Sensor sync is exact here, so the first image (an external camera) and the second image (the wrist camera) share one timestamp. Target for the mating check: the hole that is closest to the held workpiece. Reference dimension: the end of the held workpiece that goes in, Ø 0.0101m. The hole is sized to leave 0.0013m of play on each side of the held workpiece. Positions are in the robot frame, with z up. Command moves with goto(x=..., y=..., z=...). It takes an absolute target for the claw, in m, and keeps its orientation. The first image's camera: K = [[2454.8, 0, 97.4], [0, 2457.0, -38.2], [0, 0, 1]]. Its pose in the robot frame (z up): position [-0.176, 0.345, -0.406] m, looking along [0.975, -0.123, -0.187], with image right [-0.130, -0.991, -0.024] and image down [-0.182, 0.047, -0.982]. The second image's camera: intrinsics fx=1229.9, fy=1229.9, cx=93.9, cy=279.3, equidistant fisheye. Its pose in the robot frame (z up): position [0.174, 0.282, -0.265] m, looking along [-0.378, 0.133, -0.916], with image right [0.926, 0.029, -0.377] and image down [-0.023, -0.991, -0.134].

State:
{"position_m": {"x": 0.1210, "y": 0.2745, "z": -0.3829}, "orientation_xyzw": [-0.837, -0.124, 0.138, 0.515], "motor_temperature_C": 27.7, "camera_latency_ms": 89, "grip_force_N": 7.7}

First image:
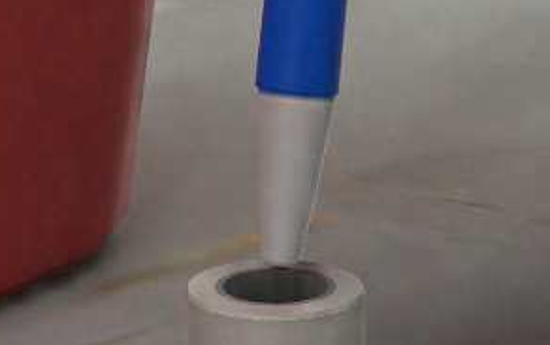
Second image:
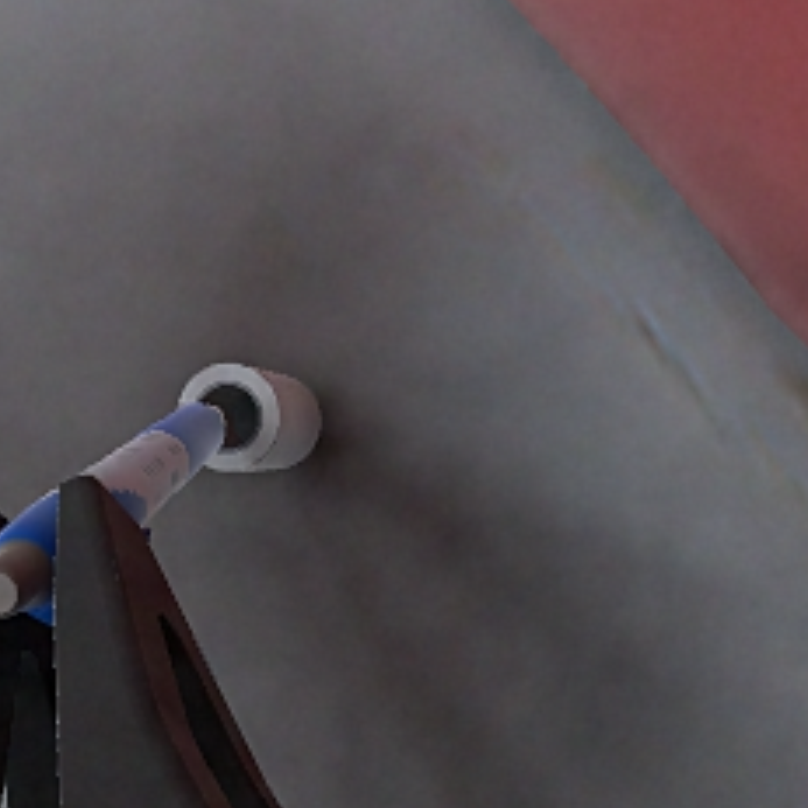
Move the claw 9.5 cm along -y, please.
goto(x=0.1210, y=0.1795, z=-0.3829)
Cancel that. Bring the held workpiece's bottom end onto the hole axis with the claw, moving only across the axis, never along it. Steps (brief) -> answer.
Now at {"x": 0.1210, "y": 0.2745, "z": -0.3829}
Move by {"x": 0.0020, "y": 0.0003, "z": 0.0000}
x: 0.1210 + 0.0020 = 0.1230
y: 0.2745 + 0.0003 = 0.2748
z: -0.3829 + 0.0000 = -0.3829
Final answer: goto(x=0.1230, y=0.2748, z=-0.3829)
